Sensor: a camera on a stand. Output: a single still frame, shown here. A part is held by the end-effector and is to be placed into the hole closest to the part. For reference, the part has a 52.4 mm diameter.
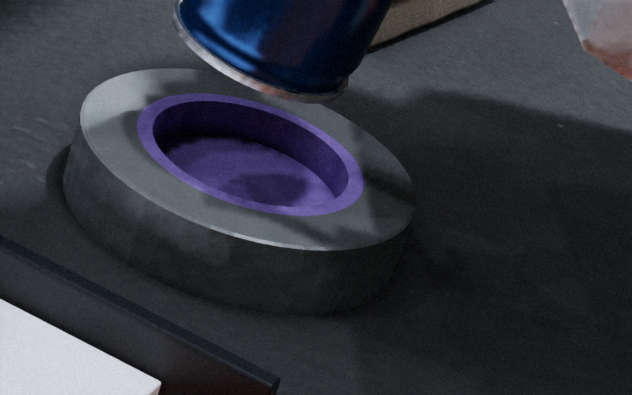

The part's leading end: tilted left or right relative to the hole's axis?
left
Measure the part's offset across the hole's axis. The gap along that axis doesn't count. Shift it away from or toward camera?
Away
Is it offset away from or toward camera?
Toward
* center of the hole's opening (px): [251, 151]
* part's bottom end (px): [258, 49]
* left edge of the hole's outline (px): [154, 121]
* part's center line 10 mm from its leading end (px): [273, 18]
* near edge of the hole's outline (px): [237, 197]
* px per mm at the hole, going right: 3.6
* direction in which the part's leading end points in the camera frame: [-0.42, 0.79, 0.44]
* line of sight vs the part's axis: 67 degrees
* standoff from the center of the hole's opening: 33.4 mm
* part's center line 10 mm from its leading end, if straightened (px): [268, 16]
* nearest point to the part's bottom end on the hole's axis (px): [284, 47]
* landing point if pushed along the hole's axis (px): [225, 154]
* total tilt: 8 degrees
